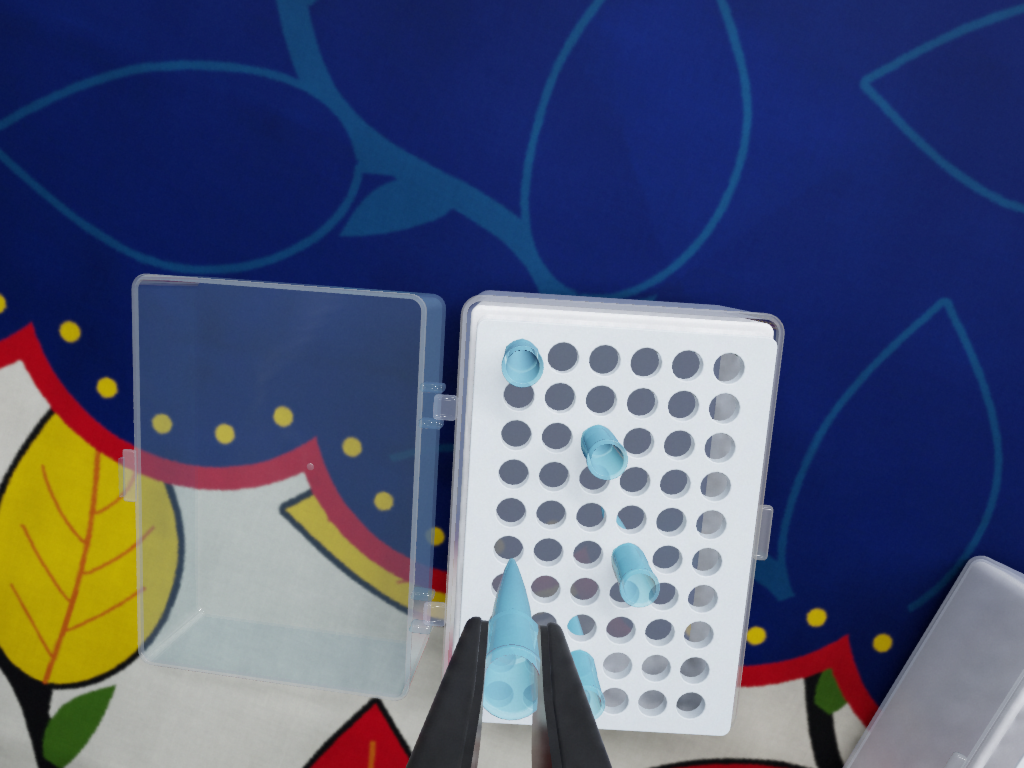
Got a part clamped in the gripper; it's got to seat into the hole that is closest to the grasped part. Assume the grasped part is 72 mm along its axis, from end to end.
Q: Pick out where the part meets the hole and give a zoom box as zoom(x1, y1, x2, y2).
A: zoom(420, 450, 620, 650)
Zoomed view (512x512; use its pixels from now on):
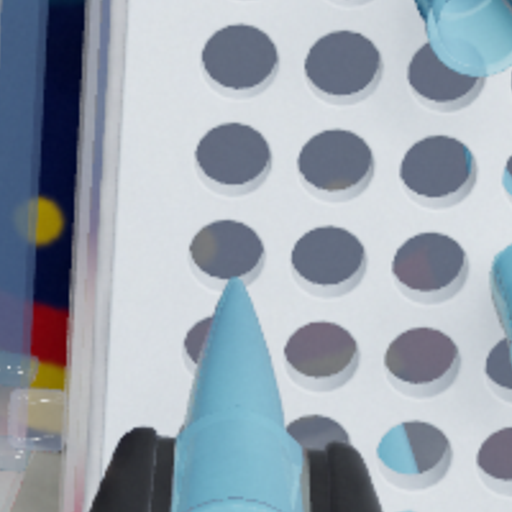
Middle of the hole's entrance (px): [232, 160]
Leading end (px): [235, 285]
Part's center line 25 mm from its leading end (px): [234, 361]
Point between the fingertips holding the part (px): [229, 464]
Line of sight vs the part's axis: 12.9°
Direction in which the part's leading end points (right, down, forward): [0.00, 0.00, 1.00]
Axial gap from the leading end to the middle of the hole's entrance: 33 mm
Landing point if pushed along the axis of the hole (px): [234, 160]
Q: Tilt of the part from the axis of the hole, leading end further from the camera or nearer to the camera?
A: Further
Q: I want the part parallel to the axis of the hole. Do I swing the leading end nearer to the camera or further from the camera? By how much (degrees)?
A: Nearer, 9.7°
